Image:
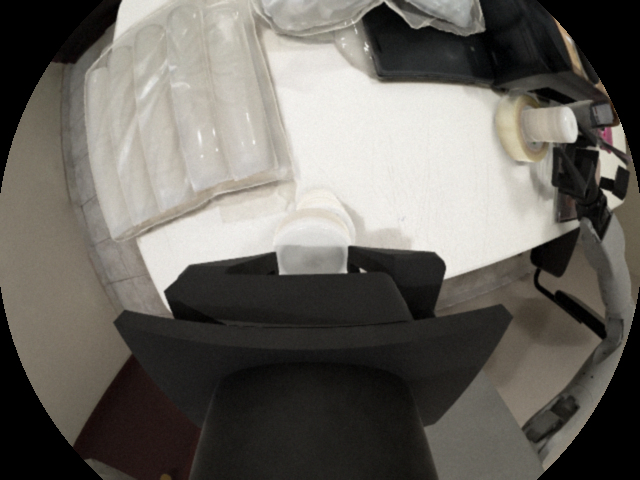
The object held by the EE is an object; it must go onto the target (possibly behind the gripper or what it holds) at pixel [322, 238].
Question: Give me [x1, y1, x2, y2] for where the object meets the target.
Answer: [240, 150, 390, 300]
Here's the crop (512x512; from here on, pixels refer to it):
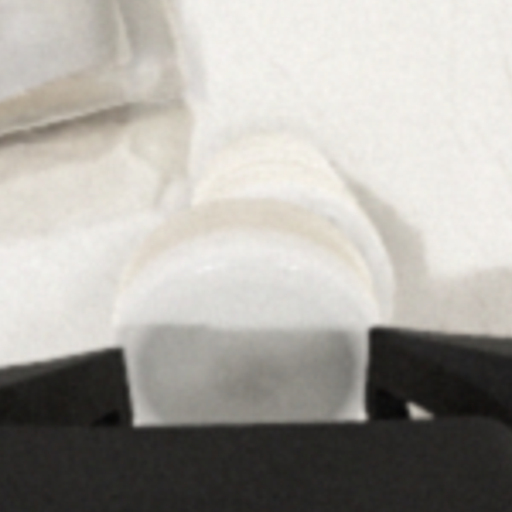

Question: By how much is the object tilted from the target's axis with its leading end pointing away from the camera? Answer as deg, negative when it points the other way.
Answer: -15

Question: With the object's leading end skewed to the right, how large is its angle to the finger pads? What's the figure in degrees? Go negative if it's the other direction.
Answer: 0

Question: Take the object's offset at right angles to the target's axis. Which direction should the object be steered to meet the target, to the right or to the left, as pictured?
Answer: It should be steered to the right.

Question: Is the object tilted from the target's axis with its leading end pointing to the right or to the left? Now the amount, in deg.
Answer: 1° right
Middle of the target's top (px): (282, 303)
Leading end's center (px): (246, 313)
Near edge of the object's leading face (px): (234, 196)
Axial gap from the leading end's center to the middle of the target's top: 12.8 mm
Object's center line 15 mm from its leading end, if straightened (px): (246, 339)
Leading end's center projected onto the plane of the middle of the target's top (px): (246, 294)
